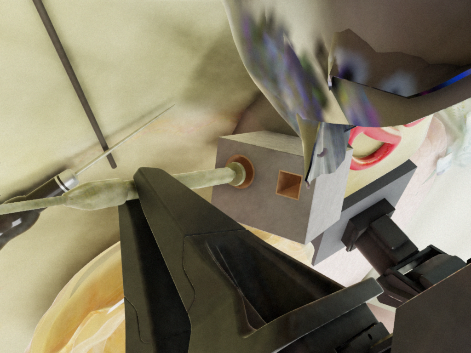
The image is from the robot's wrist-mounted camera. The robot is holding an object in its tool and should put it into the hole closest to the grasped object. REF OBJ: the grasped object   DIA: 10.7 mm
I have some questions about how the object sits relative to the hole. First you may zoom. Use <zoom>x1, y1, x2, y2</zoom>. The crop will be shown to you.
<zoom>170, 120, 270, 220</zoom>
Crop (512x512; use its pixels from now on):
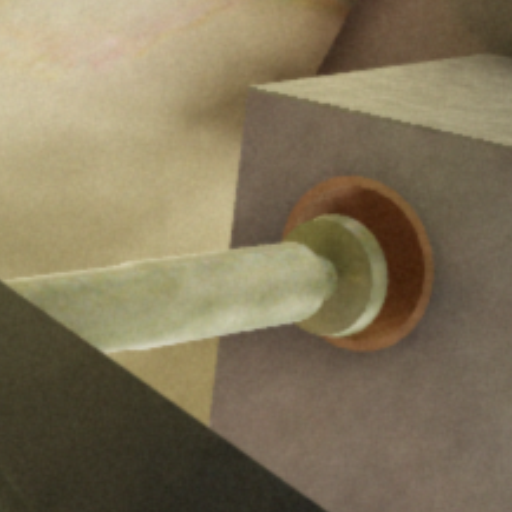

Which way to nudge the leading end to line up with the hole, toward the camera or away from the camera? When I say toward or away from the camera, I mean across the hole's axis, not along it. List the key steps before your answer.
Leading end at (345, 273), hole at (355, 264)
Gap along the axis ≈ 5.3 mm
Pushed straight in, it lands at (376, 265)
Its miss has a component of 19.6 px toward the camera
Scale that way ≈ 9.44 px/mm
Offset = 19.6 / 9.44 = 2.1 mm
Answer: Away

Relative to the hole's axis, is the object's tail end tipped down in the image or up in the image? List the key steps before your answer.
Leading end at (345, 273)
30 mm back along its center line: (138, 305)
If it were straight, that would be at (142, 332)
The difference has a component of 27.2 px up in the image
At about 13.08 px/mm, that's 27.2 / 13.08 = 2.1 mm
Its tail end leans asin(2.1 / 30) = 4° that way, so its leading end points down in the image
Answer: Up

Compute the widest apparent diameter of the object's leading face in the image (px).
116 px

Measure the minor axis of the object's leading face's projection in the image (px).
98 px

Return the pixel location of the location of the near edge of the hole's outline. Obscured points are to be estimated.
(421, 245)

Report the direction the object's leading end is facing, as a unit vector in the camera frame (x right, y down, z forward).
[0.53, -0.09, 0.84]

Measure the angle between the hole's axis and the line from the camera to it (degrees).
32 degrees

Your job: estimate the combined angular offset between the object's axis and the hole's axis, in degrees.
4 degrees
